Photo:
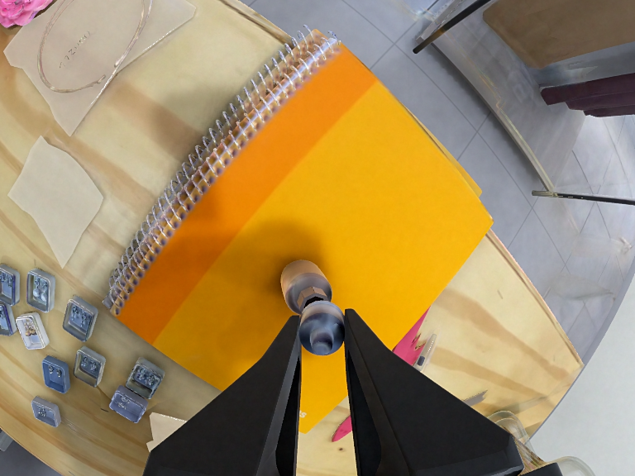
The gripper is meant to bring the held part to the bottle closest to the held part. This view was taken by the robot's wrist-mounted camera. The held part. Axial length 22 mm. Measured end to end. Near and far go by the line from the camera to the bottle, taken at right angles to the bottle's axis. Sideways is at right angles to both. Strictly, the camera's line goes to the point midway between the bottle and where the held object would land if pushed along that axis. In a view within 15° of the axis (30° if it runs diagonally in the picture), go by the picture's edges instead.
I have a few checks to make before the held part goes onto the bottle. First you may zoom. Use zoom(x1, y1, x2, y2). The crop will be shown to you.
zoom(270, 250, 380, 360)
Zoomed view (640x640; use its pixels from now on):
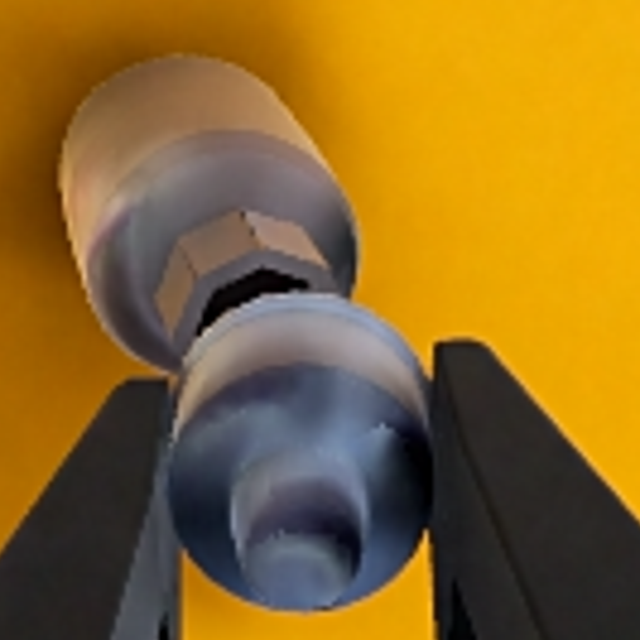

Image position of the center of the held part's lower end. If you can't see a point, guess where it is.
(304, 417)

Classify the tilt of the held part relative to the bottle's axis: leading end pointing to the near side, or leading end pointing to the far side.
Far side

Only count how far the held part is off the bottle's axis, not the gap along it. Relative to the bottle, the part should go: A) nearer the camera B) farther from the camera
A

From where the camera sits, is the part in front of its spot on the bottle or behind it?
behind

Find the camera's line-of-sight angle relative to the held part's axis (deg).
21.1

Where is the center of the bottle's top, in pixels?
(263, 333)

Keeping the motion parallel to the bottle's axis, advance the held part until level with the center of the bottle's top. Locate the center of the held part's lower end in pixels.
(266, 341)

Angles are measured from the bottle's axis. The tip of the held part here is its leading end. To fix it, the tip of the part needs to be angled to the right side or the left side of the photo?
It needs to be angled to the left side.

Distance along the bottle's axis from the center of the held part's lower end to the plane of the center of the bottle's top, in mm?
12.6 mm

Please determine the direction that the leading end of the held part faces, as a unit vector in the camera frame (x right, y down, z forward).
[0.02, -0.10, 0.99]

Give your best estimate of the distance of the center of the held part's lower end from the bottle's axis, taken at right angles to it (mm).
0.7
